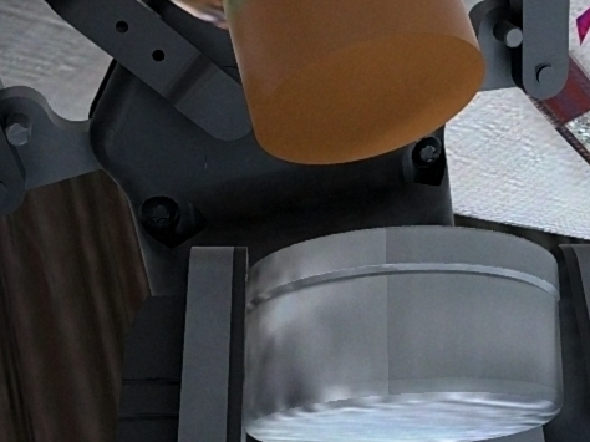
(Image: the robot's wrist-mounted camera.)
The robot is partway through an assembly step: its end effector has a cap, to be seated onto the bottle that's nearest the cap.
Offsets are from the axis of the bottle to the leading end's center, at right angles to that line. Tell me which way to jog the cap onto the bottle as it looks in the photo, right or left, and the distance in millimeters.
Right, 4.0 millimeters
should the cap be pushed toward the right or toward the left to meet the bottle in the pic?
toward the right
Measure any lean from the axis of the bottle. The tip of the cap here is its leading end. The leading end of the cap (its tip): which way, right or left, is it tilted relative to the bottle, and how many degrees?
Right, 15°
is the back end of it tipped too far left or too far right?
left
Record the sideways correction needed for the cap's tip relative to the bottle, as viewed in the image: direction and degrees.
Left, 15°
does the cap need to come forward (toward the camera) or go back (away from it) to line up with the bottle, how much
back, 0.7 mm
